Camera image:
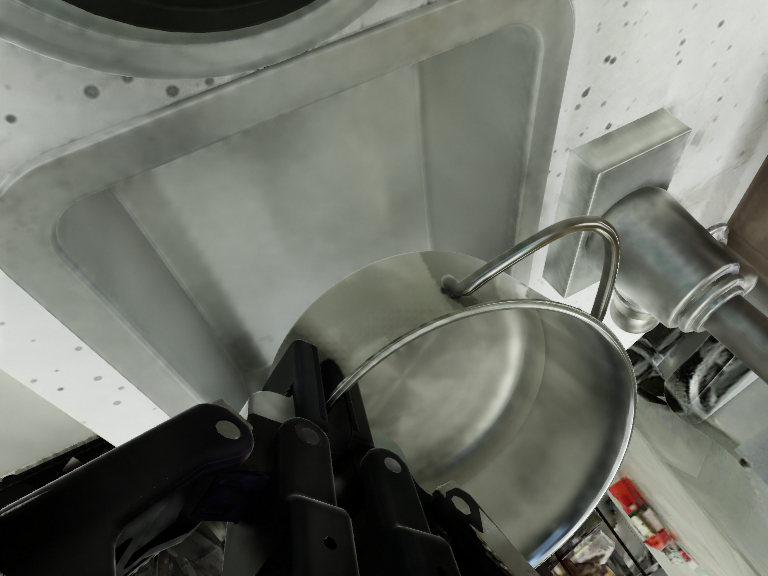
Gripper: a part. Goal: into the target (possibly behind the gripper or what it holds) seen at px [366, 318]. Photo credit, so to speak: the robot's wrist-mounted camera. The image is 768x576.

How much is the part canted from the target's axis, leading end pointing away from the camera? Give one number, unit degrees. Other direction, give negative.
+24
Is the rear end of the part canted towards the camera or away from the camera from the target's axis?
Towards
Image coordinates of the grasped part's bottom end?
(402, 376)
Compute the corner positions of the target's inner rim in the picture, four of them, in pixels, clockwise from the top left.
(27, 219), (544, 10), (500, 357), (274, 478)
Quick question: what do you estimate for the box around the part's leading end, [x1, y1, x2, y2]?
[278, 259, 510, 475]
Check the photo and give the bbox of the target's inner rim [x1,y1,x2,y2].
[27, 10, 544, 478]
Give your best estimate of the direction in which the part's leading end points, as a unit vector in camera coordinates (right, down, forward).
[-0.35, -0.41, 0.84]
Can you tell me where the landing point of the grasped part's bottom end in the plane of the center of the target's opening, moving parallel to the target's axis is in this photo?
(367, 317)
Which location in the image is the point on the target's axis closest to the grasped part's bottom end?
(401, 377)
